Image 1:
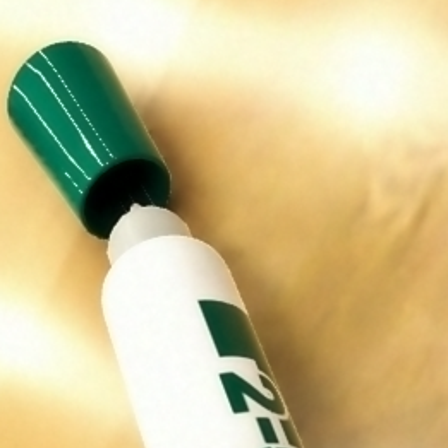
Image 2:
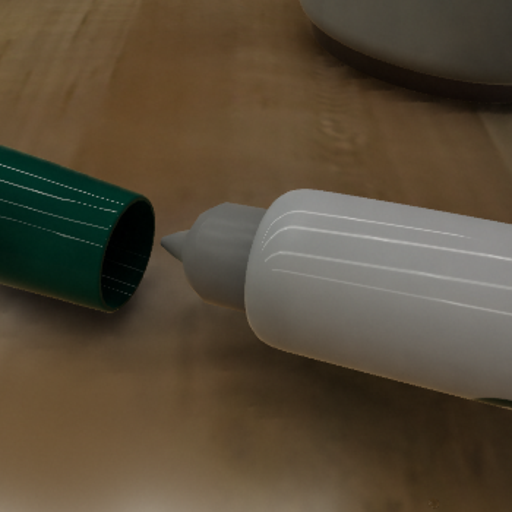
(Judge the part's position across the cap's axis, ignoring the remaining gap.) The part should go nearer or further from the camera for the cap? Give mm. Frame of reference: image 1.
Further, 2.8 mm.
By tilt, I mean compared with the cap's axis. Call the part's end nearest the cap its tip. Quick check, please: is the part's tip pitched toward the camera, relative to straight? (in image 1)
No
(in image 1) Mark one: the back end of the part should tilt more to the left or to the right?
right
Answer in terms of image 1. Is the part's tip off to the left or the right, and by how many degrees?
The right, 9.0°
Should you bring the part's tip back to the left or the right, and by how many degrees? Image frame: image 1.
The left, 9.0°
